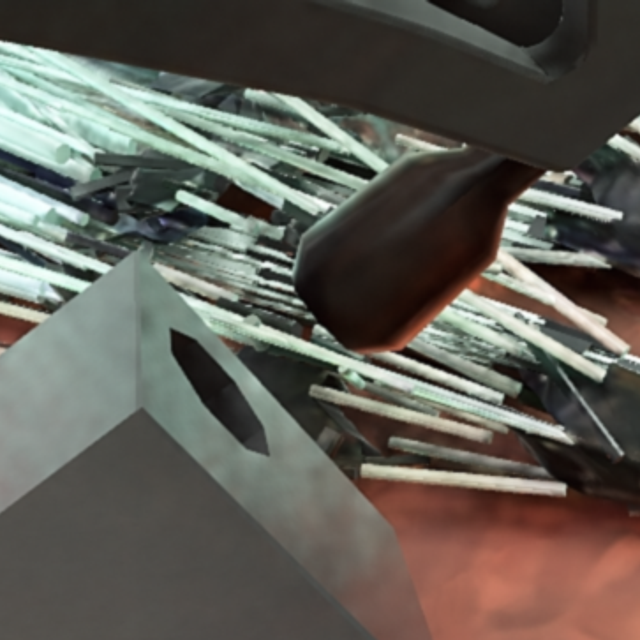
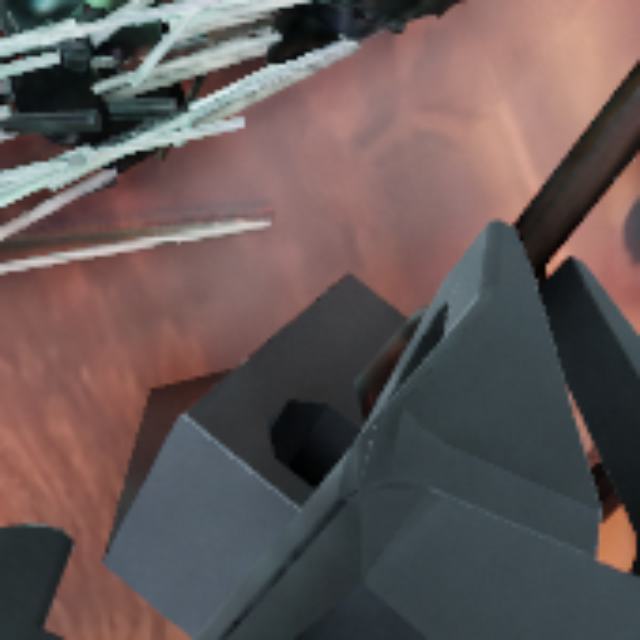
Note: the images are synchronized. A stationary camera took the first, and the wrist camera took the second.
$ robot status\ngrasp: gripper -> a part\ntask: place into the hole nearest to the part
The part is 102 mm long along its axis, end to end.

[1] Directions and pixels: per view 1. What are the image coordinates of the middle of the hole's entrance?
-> (220, 392)
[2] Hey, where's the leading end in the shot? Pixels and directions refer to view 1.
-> (326, 315)
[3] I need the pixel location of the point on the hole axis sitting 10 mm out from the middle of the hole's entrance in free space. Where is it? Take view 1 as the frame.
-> (282, 346)
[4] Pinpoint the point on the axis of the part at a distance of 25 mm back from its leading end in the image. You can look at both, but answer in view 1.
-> (486, 175)
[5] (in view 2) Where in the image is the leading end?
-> (393, 417)
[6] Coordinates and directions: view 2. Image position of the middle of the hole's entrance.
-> (320, 444)
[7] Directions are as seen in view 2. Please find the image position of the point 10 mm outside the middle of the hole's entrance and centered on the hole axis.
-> (344, 409)
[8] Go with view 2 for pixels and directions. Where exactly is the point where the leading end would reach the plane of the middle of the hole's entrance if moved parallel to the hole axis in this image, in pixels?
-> (347, 481)
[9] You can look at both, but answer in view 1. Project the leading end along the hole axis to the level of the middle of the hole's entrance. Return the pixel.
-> (207, 403)
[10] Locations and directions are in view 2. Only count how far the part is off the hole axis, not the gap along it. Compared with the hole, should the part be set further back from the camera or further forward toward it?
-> Further back
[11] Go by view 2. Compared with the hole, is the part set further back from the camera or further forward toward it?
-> Further forward
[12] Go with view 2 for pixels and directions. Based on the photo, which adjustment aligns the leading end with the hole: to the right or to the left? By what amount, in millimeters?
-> left, 7.5 mm
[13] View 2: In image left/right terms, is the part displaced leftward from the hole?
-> No
